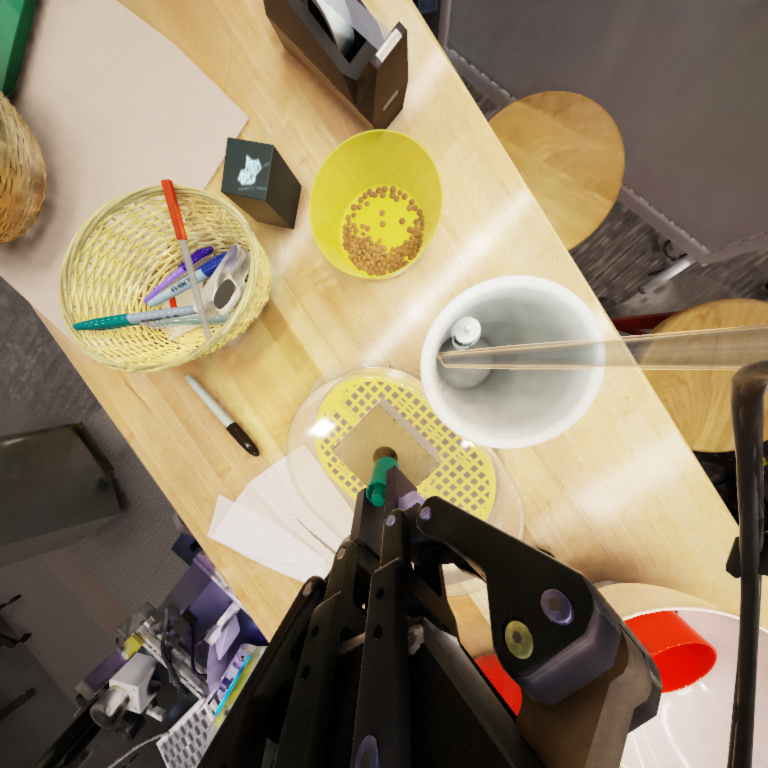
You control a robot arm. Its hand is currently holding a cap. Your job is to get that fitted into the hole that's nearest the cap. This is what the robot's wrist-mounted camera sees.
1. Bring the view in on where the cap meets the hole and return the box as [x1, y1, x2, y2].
[340, 420, 440, 520]
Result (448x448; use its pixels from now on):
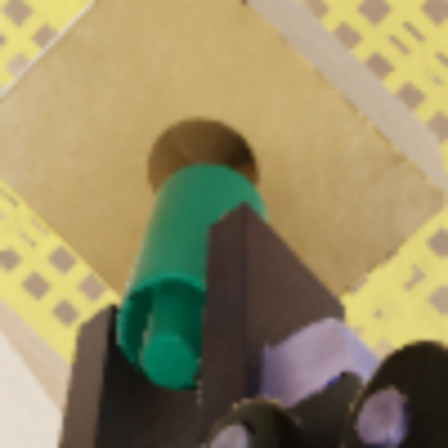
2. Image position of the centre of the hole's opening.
(202, 172)
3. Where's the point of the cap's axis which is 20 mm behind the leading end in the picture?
(190, 290)
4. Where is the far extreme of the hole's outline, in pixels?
(187, 222)
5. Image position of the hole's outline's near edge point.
(217, 120)
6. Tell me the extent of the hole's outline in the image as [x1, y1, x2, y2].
[147, 118, 258, 224]
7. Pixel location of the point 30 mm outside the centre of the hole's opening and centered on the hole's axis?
(173, 263)
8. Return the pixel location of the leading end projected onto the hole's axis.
(188, 215)
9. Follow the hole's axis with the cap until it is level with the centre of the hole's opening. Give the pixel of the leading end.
(221, 175)
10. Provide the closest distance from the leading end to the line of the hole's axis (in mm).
3.4 mm
